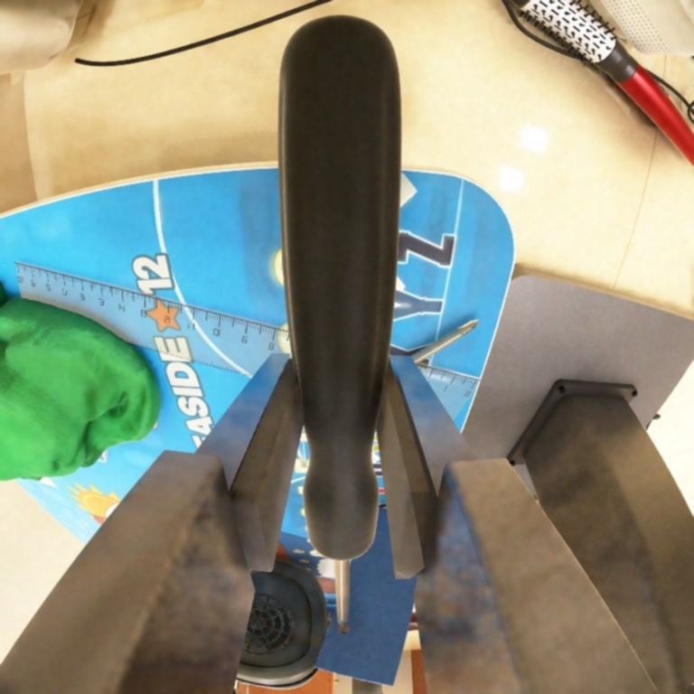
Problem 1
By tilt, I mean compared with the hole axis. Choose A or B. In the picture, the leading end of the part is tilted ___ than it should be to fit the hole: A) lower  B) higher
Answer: A
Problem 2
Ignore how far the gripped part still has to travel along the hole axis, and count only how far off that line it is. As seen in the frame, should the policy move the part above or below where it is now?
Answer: Above
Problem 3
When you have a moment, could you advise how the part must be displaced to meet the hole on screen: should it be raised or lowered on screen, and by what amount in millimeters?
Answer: Raised, 1.6 mm
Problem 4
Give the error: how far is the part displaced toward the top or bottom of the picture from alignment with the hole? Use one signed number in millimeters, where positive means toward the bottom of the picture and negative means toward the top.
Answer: +1.6 mm
